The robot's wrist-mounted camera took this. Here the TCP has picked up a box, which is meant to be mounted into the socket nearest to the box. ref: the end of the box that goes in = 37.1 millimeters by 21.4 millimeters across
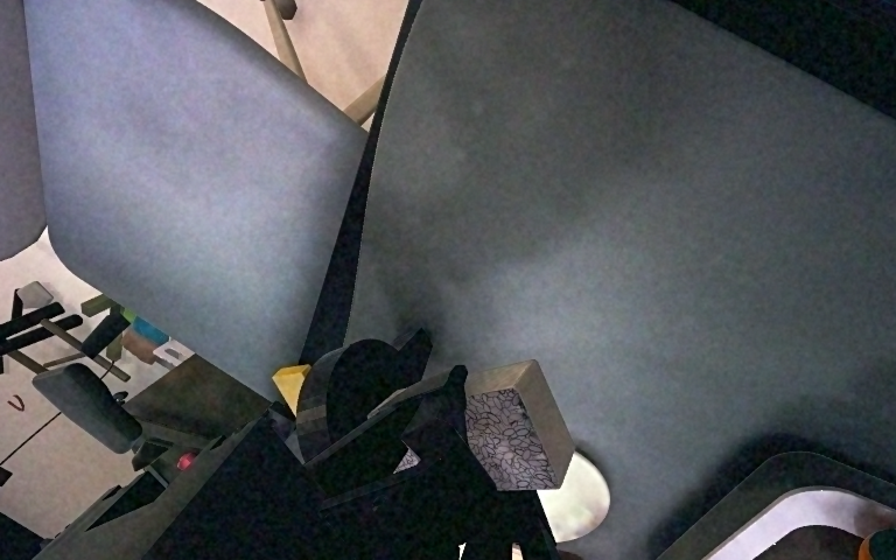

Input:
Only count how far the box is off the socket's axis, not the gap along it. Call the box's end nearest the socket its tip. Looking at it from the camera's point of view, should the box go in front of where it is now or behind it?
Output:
behind
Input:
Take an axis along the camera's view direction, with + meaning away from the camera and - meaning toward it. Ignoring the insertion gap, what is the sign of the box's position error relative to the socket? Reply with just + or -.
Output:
-
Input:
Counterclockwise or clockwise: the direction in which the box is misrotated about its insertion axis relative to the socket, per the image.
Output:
clockwise
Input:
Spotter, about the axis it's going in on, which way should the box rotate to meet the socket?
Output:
Counterclockwise
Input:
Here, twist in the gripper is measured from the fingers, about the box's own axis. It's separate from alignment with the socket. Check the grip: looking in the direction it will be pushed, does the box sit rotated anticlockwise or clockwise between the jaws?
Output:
It sits rotated clockwise between the jaws.
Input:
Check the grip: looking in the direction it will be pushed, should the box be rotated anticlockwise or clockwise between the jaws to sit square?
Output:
It should be rotated anticlockwise between the jaws.
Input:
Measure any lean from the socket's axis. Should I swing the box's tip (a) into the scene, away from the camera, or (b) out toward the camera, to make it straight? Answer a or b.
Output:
b
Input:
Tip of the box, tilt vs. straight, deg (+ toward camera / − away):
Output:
-7°
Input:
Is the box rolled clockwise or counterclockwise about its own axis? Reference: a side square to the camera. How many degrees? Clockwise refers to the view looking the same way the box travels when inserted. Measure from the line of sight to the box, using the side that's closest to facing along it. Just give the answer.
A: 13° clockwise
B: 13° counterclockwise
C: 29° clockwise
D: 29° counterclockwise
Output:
D
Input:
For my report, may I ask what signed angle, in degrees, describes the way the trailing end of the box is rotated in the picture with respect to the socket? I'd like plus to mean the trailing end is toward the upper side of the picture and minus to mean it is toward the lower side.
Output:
-3°
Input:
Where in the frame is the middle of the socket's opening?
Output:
[385, 411]
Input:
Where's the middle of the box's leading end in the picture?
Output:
[398, 439]
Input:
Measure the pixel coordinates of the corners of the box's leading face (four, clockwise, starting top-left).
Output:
[365, 415], [395, 390], [428, 460], [401, 493]
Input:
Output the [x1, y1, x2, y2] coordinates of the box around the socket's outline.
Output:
[351, 365, 414, 459]
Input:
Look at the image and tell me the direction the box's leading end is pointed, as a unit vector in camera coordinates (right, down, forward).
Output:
[-0.77, 0.31, 0.56]
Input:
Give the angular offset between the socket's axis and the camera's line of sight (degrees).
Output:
50°
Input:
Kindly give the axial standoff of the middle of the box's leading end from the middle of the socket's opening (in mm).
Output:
8.5 mm
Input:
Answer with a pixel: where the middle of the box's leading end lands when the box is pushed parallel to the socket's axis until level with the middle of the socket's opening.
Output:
[384, 442]
